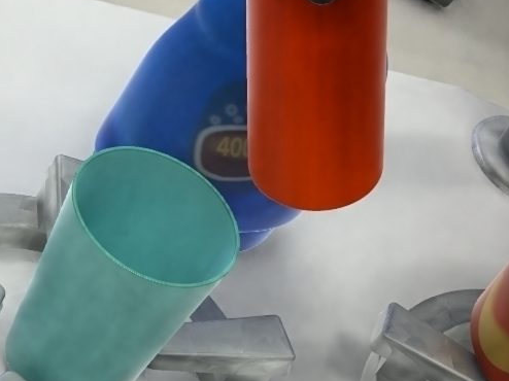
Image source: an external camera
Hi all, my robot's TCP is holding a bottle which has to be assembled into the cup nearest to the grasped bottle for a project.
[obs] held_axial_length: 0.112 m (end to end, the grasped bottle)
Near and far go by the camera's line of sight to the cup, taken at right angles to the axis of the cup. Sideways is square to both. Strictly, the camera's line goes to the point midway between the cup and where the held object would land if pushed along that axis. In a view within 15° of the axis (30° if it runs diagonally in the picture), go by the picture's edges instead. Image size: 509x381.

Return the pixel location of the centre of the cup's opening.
(157, 215)

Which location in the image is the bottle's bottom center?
(315, 166)

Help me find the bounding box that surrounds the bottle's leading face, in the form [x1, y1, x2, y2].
[248, 121, 383, 213]

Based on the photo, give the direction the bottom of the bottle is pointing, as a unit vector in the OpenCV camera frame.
[0.04, 0.72, 0.69]

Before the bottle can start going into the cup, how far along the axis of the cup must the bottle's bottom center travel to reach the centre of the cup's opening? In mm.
35 mm

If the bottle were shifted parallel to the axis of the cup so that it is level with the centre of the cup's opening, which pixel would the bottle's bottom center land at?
(258, 251)

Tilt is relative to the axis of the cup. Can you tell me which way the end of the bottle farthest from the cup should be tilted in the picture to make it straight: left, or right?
Right

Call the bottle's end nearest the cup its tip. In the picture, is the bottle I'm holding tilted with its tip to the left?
No
